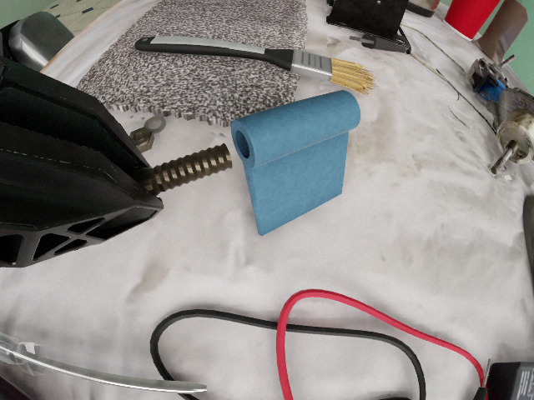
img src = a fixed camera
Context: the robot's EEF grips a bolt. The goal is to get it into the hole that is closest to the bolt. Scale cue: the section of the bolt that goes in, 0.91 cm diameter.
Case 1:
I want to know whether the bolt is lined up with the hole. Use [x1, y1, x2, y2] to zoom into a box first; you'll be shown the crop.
[140, 80, 310, 250]
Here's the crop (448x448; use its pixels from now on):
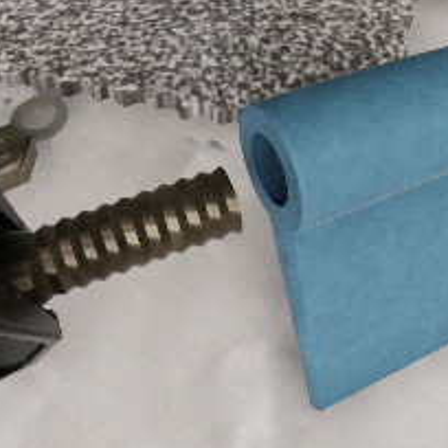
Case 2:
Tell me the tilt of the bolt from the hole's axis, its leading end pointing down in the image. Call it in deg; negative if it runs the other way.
+4
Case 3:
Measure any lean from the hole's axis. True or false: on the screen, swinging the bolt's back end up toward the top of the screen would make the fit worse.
True
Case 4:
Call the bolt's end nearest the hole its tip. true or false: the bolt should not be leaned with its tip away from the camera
false
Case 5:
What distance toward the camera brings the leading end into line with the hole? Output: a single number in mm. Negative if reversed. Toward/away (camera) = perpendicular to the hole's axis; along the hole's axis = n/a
-4.5
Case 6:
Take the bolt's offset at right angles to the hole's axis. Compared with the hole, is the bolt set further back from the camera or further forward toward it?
Further forward
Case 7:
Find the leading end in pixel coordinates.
[229, 200]
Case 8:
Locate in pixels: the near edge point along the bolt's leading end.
[237, 197]
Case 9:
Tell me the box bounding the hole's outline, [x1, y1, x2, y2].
[250, 132, 287, 206]
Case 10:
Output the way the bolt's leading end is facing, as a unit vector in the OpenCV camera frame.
[0.89, -0.34, 0.30]
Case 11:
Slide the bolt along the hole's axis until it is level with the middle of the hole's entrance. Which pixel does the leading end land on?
[285, 178]
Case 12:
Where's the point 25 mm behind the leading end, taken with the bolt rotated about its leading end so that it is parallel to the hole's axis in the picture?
[27, 285]
